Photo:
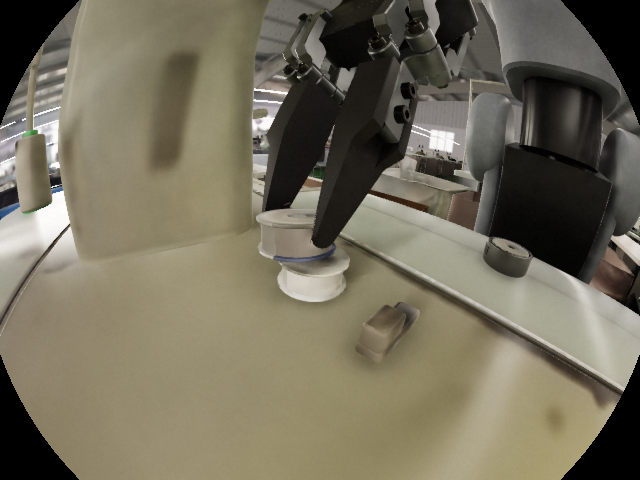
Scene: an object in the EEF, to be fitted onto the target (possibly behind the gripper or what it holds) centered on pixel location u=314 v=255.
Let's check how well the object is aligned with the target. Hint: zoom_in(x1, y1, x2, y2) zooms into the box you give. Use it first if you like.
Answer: zoom_in(230, 130, 410, 310)
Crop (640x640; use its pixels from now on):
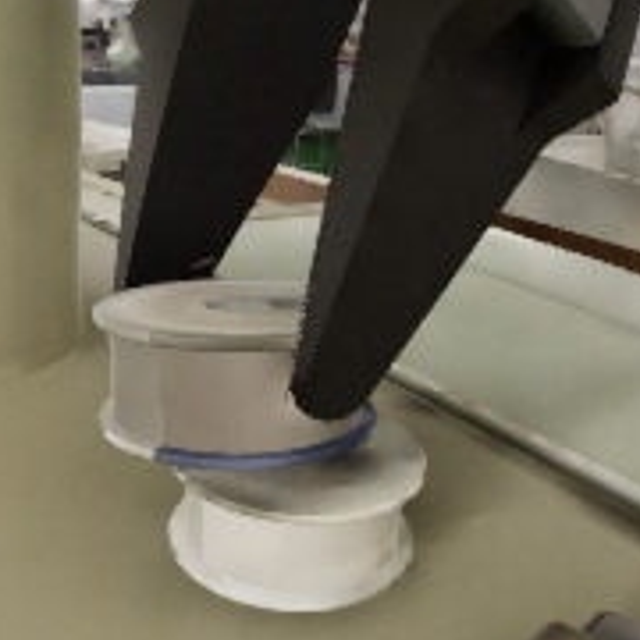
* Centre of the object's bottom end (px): (237, 417)
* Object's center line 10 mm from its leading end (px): (237, 312)
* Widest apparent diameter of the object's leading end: 275 px
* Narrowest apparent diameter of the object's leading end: 95 px
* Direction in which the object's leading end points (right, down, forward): [-0.03, 0.95, 0.30]
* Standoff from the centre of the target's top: 4.3 mm
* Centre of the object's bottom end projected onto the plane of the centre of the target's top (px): (236, 458)
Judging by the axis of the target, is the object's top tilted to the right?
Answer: No
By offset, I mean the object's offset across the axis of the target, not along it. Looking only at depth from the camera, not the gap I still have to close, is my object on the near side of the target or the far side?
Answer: It's on the near side.
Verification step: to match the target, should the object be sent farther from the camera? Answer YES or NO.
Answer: YES
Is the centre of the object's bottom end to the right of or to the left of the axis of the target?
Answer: Left
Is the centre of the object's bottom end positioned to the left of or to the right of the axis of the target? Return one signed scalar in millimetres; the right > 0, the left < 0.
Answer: -6.0
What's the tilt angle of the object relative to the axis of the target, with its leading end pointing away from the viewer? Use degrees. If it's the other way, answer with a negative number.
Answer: -6
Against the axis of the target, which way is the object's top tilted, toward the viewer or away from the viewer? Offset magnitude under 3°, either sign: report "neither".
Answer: Away
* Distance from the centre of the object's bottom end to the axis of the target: 6.9 mm
